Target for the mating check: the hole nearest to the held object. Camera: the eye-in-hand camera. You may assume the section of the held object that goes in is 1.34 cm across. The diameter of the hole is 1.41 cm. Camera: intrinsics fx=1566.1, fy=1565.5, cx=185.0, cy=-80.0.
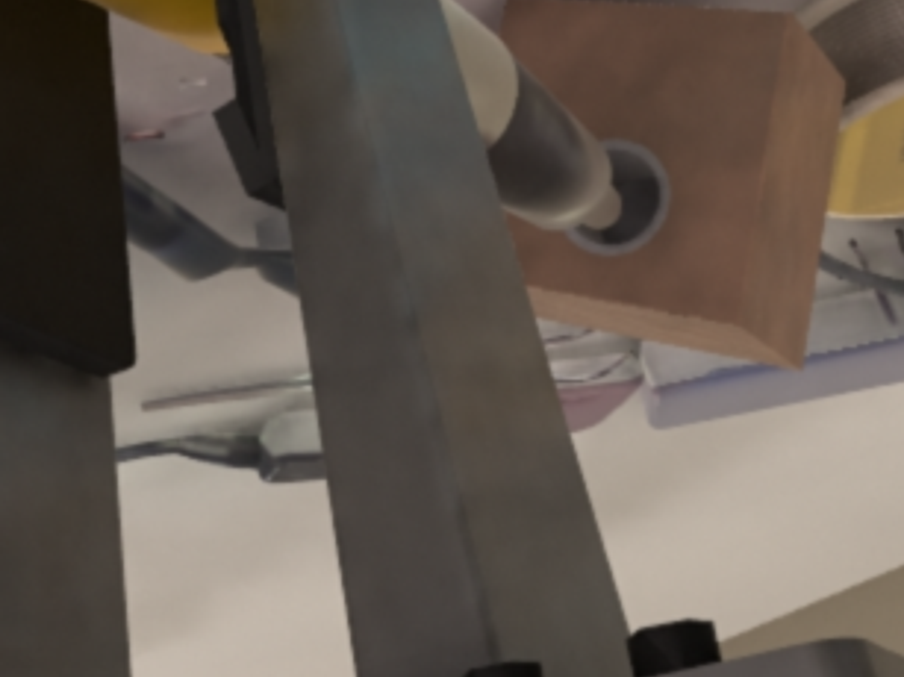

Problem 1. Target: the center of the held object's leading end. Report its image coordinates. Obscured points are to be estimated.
[599, 206]

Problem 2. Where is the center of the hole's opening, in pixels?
[611, 196]

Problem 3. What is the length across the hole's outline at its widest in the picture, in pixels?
99 px

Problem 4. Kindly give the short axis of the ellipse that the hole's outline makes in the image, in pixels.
93 px

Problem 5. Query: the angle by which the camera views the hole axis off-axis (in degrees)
26 degrees

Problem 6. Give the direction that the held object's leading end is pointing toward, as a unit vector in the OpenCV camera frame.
[0.57, 0.40, 0.72]

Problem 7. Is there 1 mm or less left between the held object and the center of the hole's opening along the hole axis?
No

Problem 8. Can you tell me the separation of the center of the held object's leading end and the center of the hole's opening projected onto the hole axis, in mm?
17.7 mm

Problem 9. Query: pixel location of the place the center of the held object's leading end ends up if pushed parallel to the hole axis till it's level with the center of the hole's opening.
[646, 241]

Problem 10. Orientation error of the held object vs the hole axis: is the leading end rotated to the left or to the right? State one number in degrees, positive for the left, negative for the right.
-1

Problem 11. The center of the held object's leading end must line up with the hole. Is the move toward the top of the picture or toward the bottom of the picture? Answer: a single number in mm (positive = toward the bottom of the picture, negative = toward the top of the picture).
-7.3

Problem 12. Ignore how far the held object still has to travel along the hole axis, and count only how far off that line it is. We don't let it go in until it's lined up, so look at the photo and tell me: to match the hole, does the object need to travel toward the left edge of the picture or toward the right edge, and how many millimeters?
Toward the left edge, 4.1 mm

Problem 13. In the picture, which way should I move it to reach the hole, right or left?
left
